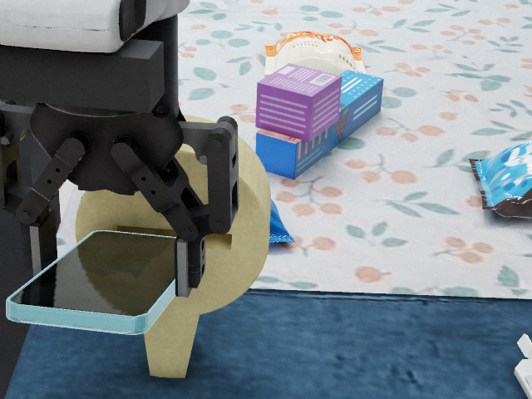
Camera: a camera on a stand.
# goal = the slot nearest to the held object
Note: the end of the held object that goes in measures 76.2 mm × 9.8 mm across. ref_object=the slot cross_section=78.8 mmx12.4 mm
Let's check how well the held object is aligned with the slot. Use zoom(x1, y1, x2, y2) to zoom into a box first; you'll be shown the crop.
zoom(0, 79, 320, 399)
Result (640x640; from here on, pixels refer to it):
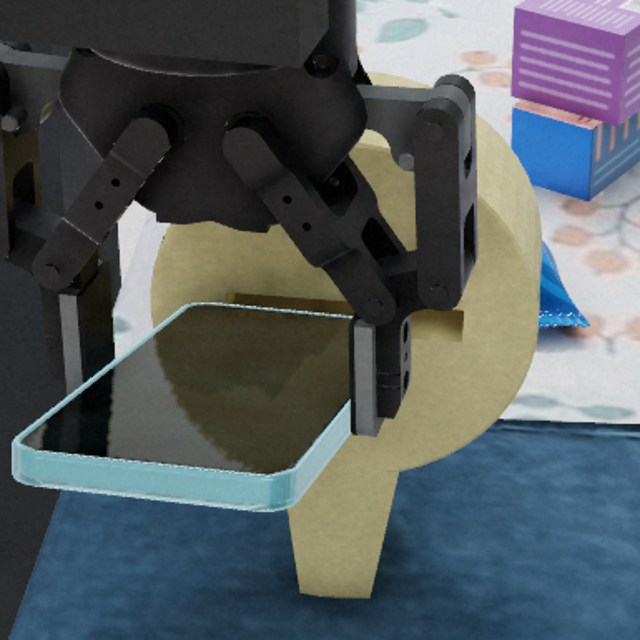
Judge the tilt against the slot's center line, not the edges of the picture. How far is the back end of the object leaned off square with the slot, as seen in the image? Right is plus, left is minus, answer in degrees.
-11°
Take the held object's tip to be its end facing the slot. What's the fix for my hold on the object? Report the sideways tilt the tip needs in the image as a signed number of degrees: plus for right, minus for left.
-11°
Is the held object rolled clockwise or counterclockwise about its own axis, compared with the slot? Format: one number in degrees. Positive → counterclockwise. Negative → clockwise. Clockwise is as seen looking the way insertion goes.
2
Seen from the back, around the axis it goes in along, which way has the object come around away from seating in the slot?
Counterclockwise
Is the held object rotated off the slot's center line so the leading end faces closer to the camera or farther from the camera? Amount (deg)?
Farther, 14°
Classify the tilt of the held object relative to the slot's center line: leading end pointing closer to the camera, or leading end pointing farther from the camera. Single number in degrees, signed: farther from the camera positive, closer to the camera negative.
14
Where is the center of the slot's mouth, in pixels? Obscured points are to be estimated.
x=344, y=317
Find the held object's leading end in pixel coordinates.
x=301, y=325
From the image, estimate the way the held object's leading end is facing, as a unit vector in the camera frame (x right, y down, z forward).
[0.15, -0.22, 0.96]
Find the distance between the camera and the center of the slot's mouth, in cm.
66.4 cm
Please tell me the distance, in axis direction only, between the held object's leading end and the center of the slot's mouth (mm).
6.1 mm
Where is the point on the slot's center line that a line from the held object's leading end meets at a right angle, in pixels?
x=342, y=326
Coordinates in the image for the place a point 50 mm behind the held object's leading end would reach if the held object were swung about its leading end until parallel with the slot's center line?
x=281, y=409
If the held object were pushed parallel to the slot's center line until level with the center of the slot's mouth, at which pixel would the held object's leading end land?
x=303, y=315
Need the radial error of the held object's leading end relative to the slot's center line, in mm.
13.3 mm
